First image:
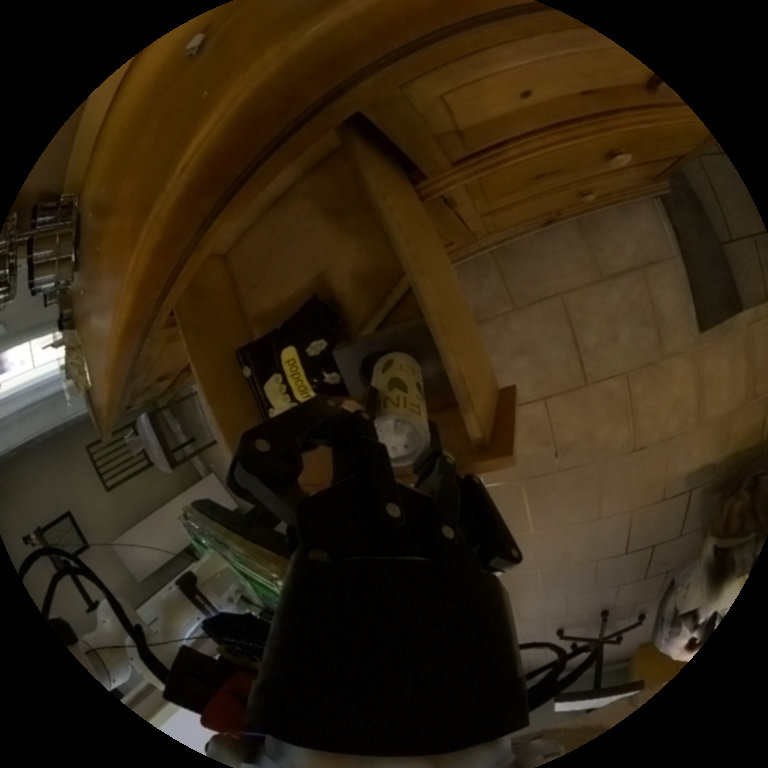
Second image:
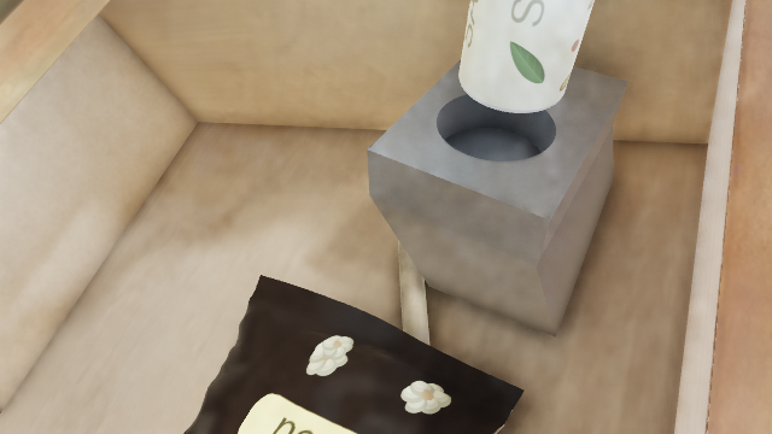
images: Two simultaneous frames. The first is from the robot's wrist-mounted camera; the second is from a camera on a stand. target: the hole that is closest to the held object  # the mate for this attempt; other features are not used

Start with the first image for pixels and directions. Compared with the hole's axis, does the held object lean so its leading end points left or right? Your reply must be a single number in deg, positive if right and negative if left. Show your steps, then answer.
Leading end at x=397, y=373
50 mm back along its center line: x=396, y=404
If it were straight, that would be at x=394, y=401
The difference has a component of 2.3 px right
At about 1.43 px/mm, that's 2.3 / 1.43 = 1.6 mm
Its tail end leans asin(1.6 / 50) = 2° that way, so its leading end points left
Answer: -2
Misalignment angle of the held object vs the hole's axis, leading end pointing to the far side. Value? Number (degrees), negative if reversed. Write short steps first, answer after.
If it were straight, the held object would be seen about 24° from end-on
It's seen about 26° from end-on
Its tail end leans 26 - 24 = 2° to the far side, so its leading end points to the near side
Answer: -2
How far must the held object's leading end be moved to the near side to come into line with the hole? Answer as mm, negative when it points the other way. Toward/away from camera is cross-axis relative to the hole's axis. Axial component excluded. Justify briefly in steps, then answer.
The first image: leading end at x=397, y=373, hole at x=383, y=374
The second image: leading end at x=510, y=84, hole at x=495, y=123
Let g be the gap along the axis, d the offset away from the first image's camera, and s the offset to the right in the first image
s ≈ 11.6 mm
In the first image it looks -3.0 mm out along the axis: 0.41 g + 0.91 d - 0.05 s = -3.0
In the second image it looks 15.4 mm out along the axis: 0.82 g - 0.4 d + 0.41 s = 15.4
Solving: g = 9.6 mm, d = -7.0 mm
Answer: -7.0
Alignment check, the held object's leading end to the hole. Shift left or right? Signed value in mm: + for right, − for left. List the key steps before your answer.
Leading end at x=397, y=373, hole at x=383, y=374
Gap along the axis ≈ 9.6 mm
Pushed straight in, it lands at x=397, y=368
Its miss has a component of 13.0 px right
Scale that way ≈ 1.12 px/mm
Offset = 13.0 / 1.12 = 11.6 mm
Answer: -11.6
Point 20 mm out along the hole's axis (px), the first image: x=381, y=383
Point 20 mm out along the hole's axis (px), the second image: x=503, y=77
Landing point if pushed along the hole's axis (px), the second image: x=506, y=106
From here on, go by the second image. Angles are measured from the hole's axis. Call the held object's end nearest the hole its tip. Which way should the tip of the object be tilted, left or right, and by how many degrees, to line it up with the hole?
Right, 3 degrees
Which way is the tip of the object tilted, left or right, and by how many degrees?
Left, 3 degrees
